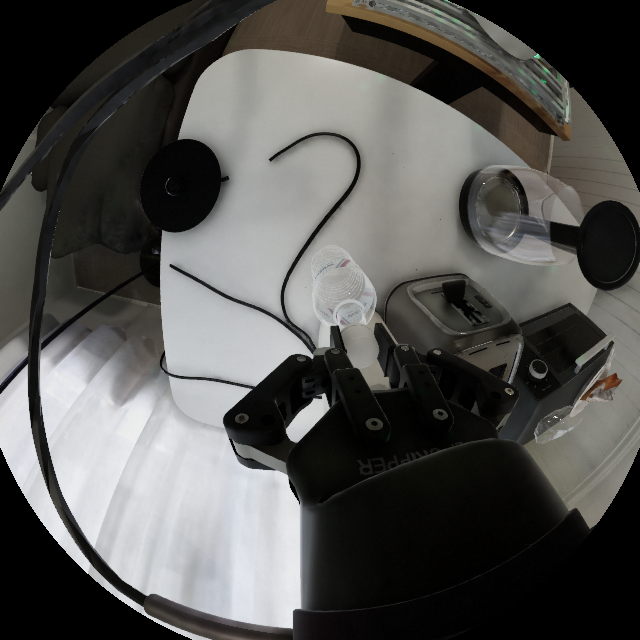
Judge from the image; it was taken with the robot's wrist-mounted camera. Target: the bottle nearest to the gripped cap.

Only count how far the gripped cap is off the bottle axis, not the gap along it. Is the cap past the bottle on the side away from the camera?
Yes
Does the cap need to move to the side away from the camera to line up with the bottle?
No
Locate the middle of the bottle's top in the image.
[352, 324]
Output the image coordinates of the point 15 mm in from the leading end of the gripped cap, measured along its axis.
[359, 351]
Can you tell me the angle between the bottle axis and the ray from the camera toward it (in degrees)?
31 degrees
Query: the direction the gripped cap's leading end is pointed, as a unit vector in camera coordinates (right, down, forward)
[-0.05, -0.46, 0.89]
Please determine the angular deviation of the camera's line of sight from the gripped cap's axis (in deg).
34 degrees
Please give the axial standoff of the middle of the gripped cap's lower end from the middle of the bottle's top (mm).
19.2 mm
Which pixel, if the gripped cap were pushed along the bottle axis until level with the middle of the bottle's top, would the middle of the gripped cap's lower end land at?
[351, 326]
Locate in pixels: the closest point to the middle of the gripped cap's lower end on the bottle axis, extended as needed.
[357, 337]
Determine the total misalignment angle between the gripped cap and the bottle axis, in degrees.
1 degree
